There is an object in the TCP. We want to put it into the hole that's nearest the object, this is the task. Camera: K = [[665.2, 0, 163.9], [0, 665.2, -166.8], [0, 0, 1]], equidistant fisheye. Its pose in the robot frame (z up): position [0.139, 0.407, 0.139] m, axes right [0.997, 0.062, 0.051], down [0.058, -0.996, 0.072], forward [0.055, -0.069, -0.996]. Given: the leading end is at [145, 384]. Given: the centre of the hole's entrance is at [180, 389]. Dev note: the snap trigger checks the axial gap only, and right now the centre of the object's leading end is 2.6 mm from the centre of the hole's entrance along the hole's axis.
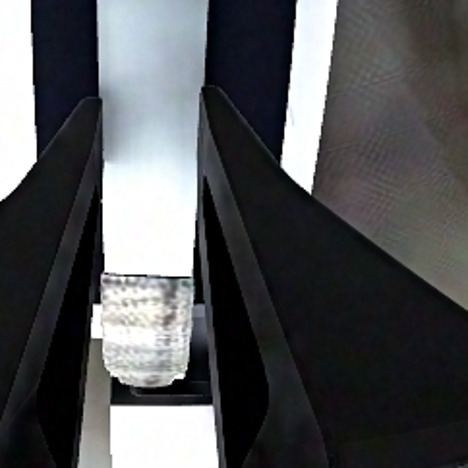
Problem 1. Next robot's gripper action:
Swing the object's tail end 6 deg away from the camera, pivoting on its leading end. Roll it 3 deg counterclockwise, as seen from its tail end. Shift the object 8.2 mm right and 0.8 mm away from the camera. Then push it straight in.

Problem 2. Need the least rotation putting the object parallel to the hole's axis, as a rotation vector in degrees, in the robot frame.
[-6, 0, -1]

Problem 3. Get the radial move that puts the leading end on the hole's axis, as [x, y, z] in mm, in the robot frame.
[8.3, 0.3, -0.1]

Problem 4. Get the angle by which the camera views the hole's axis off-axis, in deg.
38

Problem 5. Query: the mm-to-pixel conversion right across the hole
4.2

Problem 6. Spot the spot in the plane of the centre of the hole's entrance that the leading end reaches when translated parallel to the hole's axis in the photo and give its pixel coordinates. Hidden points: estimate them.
[145, 390]

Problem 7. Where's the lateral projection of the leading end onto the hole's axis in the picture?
[180, 383]
